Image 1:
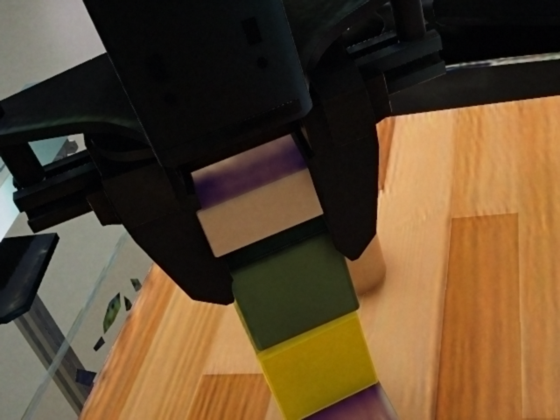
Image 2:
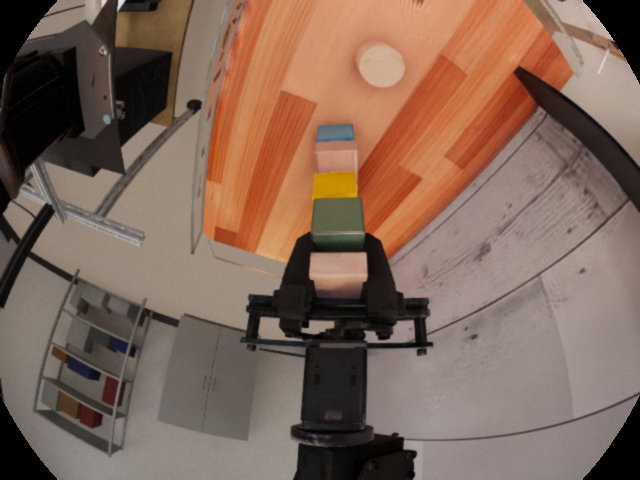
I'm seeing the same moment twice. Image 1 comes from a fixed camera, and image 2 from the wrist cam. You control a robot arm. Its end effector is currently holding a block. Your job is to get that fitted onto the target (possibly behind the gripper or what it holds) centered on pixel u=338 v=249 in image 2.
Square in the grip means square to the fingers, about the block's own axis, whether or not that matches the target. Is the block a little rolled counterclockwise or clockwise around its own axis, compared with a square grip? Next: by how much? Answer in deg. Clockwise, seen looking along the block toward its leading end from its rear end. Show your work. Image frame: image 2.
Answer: Across its leading end, its midline runs from (313, 265) to (364, 265)
Square in the fingers, that would run from (313, 265) to (364, 266)
So it's rolled about 2° counterclockwise
Final answer: 2° counterclockwise
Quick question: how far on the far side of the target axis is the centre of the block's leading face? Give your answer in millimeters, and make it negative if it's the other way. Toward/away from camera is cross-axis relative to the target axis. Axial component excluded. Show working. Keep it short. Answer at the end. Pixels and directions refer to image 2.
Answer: Image 2: leading end at (339, 265), target at (338, 249)
Image 1: leading end at (260, 202), target at (264, 219)
Let g be the gap along the axis, d the offset away from image 2's camera, and s the offset to the right in image 2
s ≈ 0.3 mm
In image 2 it looks 9.6 mm out along the axis: 0.8 g + 0.6 d = 9.6
In image 1 it looks 4.2 mm out along the axis: 0.82 g - 0.58 d + 0.01 s = 4.2
Solving: g = 8.5 mm, d = 4.7 mm
Final answer: 4.7
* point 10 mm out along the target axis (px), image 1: (253, 188)
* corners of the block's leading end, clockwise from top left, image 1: (193, 194), (298, 151), (334, 211), (216, 260)
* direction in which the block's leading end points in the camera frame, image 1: [0.28, 0.75, 0.59]
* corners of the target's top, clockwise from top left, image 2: (309, 233), (365, 232), (363, 262), (316, 263)
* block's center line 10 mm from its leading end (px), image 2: (338, 281)
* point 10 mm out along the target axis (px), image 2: (338, 263)
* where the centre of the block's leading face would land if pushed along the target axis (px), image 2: (339, 253)
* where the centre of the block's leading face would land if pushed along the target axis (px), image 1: (269, 228)
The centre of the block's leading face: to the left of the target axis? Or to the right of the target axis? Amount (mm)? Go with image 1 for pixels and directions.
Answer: 0.4 mm right
